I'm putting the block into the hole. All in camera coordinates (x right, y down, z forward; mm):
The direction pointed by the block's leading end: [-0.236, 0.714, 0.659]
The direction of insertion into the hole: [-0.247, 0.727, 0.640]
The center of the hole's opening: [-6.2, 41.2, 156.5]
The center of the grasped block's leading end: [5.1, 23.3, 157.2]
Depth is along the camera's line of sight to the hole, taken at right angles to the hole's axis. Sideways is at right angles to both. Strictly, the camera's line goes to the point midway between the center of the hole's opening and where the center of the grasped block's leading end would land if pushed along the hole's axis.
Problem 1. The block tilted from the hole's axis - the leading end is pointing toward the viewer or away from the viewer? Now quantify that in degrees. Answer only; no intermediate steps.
Away, 1°
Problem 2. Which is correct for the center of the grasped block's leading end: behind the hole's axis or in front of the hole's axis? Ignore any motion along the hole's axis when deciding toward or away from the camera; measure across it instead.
Behind
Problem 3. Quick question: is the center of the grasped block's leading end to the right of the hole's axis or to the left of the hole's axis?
Right
